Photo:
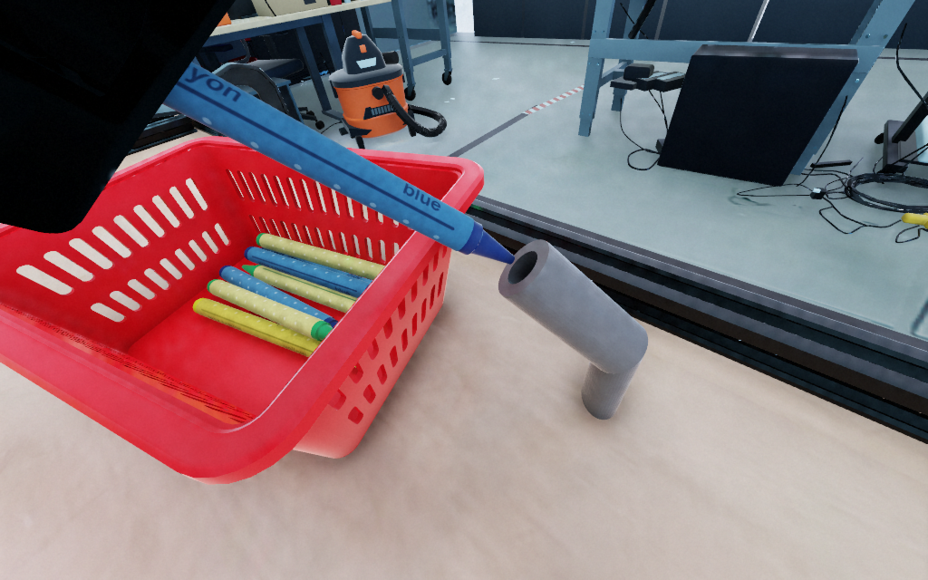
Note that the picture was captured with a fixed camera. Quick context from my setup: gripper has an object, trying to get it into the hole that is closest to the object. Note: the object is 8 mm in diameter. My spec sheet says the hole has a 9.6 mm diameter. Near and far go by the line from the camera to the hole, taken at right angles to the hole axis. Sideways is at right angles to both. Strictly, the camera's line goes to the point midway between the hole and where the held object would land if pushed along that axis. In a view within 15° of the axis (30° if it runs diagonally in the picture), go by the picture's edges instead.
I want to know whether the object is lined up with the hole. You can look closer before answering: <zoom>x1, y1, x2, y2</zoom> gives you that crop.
<zoom>380, 150, 580, 350</zoom>
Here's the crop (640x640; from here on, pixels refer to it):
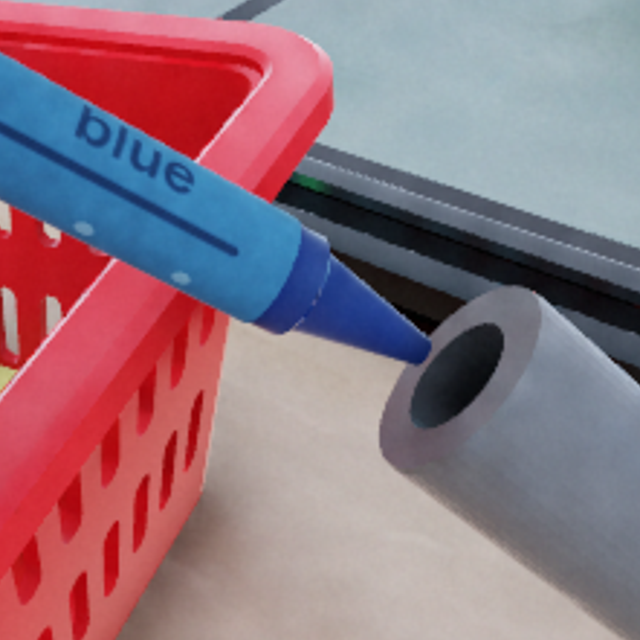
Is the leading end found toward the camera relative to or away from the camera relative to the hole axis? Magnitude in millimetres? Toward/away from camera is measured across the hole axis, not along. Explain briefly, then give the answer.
Leading end at (426, 354), hole at (455, 375)
Gap along the axis ≈ 2.8 mm
Pushed straight in, it lands at (452, 375)
Its miss has a component of 2.2 px away from the camera
Scale that way ≈ 6.03 px/mm
Offset = 2.2 / 6.03 = 0.4 mm
Final answer: 0.4 mm away
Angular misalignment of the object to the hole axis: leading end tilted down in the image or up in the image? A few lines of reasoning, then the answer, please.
Leading end at (426, 354)
30 mm back along its center line: (57, 157)
If it were straight, that would be at (97, 84)
The difference has a component of 81.6 px down in the image
At about 15.86 px/mm, that's 81.6 / 15.86 = 5.1 mm
Its back end leans asin(5.1 / 30) = 10° that way, so its leading end points up in the image
Final answer: up
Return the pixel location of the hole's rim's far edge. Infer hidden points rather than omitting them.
(433, 358)
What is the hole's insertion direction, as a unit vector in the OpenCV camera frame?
[0.76, 0.54, 0.36]
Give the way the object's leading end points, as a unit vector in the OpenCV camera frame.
[0.84, 0.38, 0.40]
